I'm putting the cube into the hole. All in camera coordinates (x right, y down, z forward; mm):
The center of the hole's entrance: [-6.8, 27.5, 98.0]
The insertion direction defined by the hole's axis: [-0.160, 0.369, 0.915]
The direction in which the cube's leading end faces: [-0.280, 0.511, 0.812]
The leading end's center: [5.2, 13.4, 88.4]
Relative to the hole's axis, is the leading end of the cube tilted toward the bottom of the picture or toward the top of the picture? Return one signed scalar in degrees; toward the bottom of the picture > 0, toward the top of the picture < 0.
10
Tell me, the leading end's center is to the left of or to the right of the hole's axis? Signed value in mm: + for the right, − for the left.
9.6
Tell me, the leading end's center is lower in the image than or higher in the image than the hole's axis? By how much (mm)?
Higher, 9.5 mm
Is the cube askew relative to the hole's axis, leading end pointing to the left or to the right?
Left
